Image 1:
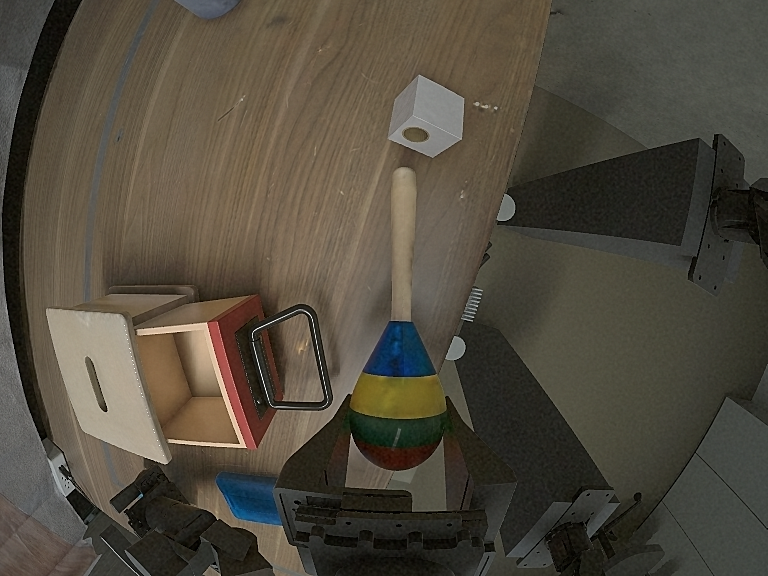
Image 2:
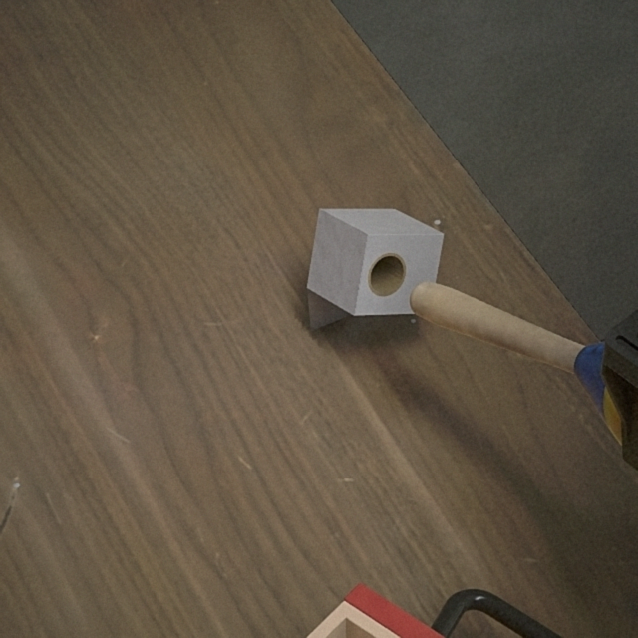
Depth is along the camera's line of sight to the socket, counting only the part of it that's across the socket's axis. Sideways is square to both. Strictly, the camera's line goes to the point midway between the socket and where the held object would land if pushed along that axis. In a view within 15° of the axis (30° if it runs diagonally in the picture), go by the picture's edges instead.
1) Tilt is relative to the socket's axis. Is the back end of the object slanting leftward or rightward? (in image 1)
It slants rightward.

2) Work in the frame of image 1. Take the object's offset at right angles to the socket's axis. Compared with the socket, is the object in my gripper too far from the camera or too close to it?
It's too close to the camera.

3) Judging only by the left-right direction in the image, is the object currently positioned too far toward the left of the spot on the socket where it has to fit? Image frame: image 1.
Yes

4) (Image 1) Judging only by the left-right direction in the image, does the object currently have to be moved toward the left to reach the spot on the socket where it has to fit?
No
